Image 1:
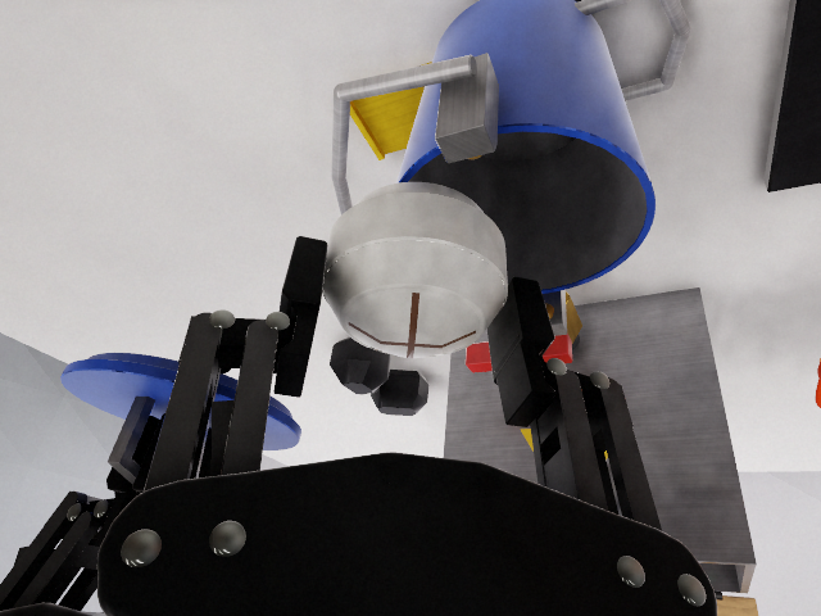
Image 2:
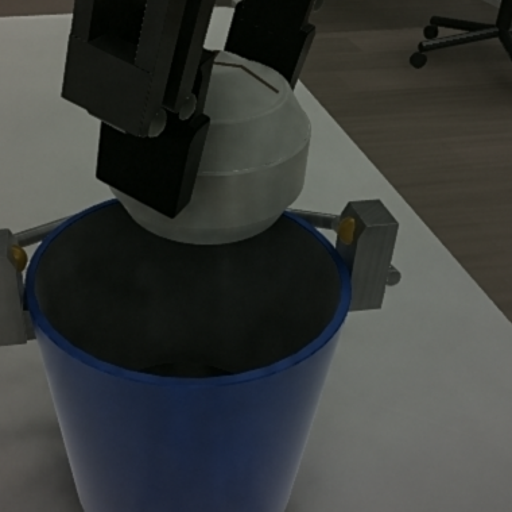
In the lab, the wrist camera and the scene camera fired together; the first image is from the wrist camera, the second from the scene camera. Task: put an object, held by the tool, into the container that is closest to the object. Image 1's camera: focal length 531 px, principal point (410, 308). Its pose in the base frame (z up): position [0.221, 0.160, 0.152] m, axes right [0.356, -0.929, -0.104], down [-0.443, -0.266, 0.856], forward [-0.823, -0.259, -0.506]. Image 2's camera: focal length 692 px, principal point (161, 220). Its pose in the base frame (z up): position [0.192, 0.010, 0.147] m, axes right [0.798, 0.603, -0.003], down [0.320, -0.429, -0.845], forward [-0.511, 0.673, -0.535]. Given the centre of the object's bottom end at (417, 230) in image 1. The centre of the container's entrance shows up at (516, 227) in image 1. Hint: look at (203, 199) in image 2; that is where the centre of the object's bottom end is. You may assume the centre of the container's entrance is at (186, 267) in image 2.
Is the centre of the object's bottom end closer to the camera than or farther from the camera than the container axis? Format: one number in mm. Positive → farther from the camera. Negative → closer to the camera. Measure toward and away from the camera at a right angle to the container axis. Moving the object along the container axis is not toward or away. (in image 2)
25.3
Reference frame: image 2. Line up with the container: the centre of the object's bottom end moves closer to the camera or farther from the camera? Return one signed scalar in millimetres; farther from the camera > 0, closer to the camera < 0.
-25.3
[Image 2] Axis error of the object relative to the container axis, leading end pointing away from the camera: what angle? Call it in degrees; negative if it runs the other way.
3
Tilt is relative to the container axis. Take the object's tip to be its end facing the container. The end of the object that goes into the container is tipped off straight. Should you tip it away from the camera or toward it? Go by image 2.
toward
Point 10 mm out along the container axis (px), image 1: (516, 259)
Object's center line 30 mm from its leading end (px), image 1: (412, 329)
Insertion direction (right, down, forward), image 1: [0.10, -0.86, 0.51]
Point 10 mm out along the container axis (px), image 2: (187, 226)
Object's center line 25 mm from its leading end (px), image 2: (207, 102)
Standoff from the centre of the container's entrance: 1.4 mm
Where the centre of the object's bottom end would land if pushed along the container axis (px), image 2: (203, 204)
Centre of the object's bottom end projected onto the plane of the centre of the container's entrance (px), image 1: (418, 225)
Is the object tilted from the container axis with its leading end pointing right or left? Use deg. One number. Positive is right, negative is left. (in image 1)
-3
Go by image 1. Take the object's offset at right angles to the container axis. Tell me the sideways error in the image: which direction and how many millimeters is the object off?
Left, 25.5 mm
